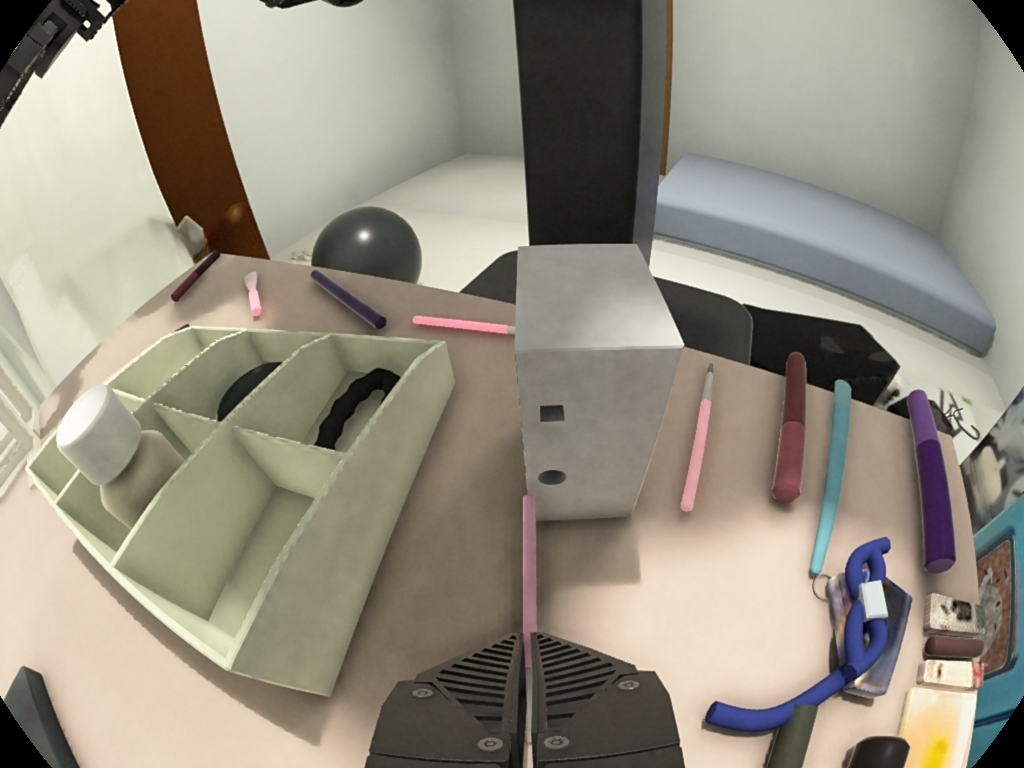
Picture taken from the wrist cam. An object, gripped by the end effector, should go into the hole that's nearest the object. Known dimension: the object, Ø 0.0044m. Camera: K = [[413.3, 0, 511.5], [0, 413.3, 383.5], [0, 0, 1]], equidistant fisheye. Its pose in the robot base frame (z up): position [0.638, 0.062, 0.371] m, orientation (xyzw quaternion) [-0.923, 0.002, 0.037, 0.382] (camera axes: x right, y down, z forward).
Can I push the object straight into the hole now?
Not yet. Swing the object's back end 14.6° to the near side, pivoting on its leading end. Shift the object 8.4 mm right and 8.1 mm to the near side. Then guide it straight in.
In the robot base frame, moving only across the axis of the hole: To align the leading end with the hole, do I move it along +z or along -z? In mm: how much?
+z, 8.0 mm
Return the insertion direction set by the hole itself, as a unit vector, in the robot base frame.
[0.00, 1.00, 0.00]
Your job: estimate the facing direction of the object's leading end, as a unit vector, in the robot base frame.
[0.00, 0.97, 0.25]
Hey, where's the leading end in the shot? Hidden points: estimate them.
[528, 495]
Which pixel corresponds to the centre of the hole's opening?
[552, 477]
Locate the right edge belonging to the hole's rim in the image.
[566, 477]
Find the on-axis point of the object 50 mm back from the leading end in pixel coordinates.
[530, 632]
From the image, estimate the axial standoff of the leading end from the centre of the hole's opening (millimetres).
2.4 mm
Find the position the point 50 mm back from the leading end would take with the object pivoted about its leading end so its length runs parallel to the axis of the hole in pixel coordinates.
[527, 630]
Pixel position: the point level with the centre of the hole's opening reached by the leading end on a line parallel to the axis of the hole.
[529, 489]
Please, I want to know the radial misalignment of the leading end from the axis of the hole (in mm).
11.7 mm
